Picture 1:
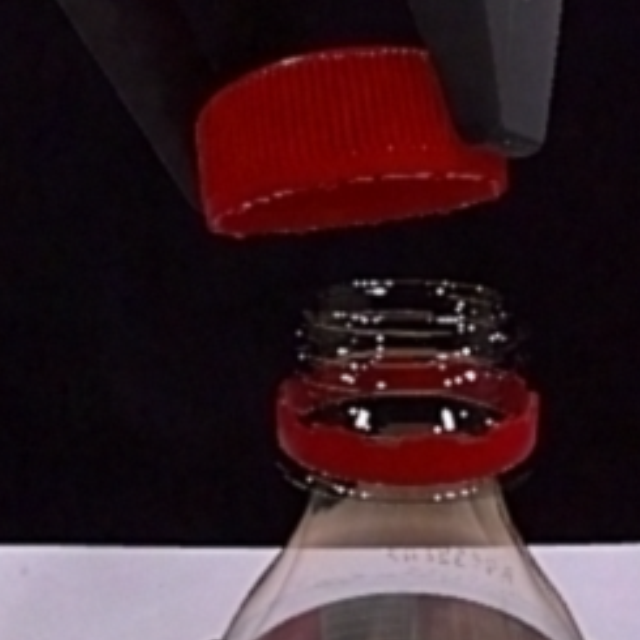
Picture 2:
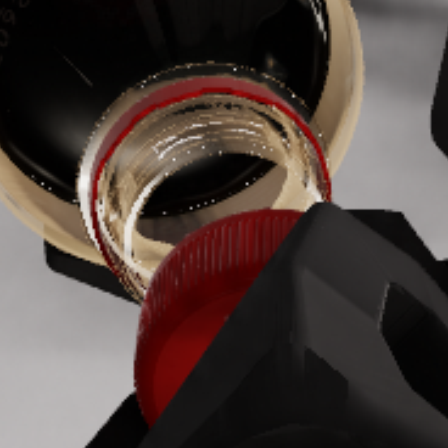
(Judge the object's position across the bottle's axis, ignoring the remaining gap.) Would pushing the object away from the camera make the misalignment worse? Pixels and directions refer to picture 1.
No
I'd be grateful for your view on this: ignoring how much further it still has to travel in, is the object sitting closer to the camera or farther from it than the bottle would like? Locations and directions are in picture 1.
closer
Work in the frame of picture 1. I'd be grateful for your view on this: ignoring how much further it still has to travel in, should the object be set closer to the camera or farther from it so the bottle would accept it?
farther
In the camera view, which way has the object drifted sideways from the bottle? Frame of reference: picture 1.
To the left
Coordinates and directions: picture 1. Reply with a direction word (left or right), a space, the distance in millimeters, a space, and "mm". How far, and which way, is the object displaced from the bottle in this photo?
left 5.2 mm
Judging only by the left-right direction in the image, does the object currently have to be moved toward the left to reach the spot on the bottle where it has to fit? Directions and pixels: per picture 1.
No
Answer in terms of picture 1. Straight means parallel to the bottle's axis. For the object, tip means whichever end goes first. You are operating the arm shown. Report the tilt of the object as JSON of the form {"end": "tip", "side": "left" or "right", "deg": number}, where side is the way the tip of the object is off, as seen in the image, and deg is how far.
{"end": "tip", "side": "right", "deg": 7}
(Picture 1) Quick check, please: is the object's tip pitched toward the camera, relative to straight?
Yes
